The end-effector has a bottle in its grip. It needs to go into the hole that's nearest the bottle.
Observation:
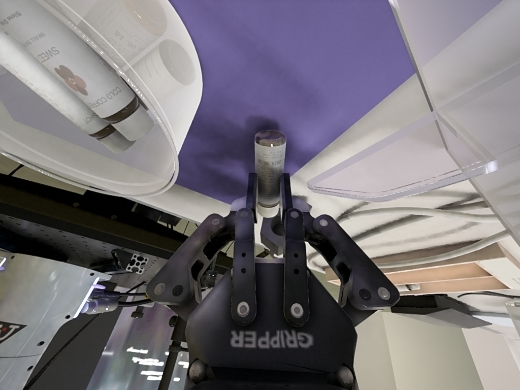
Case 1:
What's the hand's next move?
Tilt the bottle's back end 17° nearer to the camera, pivoting on its leading end. Move the bottle 15.1 mm to the right and 2.6 mm nearer to the camera. Then push it straight in.
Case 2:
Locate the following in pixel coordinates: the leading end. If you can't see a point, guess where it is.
(267,210)
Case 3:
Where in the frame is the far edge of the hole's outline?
(281,215)
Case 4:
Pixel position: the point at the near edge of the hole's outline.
(281,236)
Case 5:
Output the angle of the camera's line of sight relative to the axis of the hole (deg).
26
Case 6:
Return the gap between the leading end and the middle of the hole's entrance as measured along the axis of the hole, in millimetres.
26.4
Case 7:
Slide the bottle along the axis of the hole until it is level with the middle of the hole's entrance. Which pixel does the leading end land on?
(268,222)
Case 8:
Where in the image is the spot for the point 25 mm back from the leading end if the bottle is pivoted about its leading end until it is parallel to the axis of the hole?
(267,196)
